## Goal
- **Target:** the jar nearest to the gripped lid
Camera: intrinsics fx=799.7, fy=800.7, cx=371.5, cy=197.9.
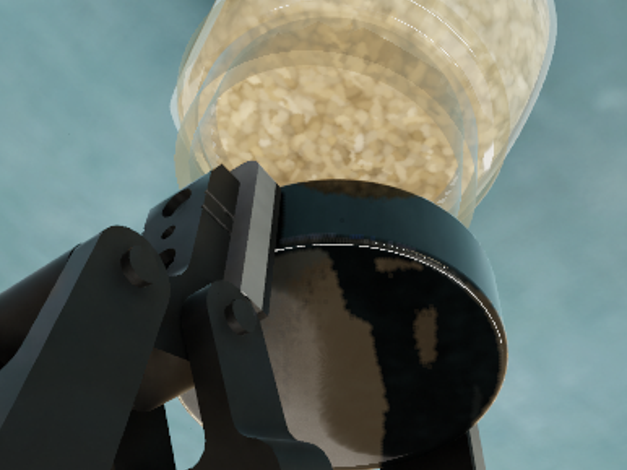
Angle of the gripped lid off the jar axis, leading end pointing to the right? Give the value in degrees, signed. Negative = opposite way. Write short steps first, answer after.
Leading end at (339,304)
10 mm back along its center line: (338,339)
If it were straight, that would be at (332,339)
The difference has a component of 6.2 px to the right
At about 4.94 px/mm, that's 6.2 / 4.94 = 1.3 mm
Its tail end leans asin(1.3 / 10) = 7° that way, so its leading end points to the left
Final answer: -7
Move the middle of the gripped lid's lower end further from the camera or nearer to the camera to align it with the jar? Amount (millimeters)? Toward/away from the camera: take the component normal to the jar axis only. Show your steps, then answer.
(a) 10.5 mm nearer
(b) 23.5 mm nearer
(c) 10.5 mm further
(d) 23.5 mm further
Leading end at (339,304), jar at (323,188)
Gap along the axis ≈ 7.5 mm
Pushed straight on, it lands at (344,280)
Its miss has a component of 84.2 px further from the camera
Scale that way ≈ 3.58 px/mm
Offset = 84.2 / 3.58 = 23.5 mm
Final answer: b
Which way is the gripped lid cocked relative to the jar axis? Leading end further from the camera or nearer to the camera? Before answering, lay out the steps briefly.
Leading end at (339,304)
10 mm back along its center line: (338,339)
If it were straight, that would be at (332,339)
The difference has a component of 1.4 px nearer to the camera
At about 3.34 px/mm, that's 1.4 / 3.34 = 0.4 mm
Its tail end leans asin(0.4 / 10) = 2° that way, so its leading end points further from the camera
Final answer: Further
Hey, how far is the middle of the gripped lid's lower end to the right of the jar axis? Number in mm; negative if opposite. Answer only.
8.8
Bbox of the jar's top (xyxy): [176, 53, 474, 297]
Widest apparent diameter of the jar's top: 306 px
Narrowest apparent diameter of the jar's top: 239 px
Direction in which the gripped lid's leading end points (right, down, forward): [-0.01, -0.60, 0.80]
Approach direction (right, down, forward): [0.12, -0.61, 0.79]
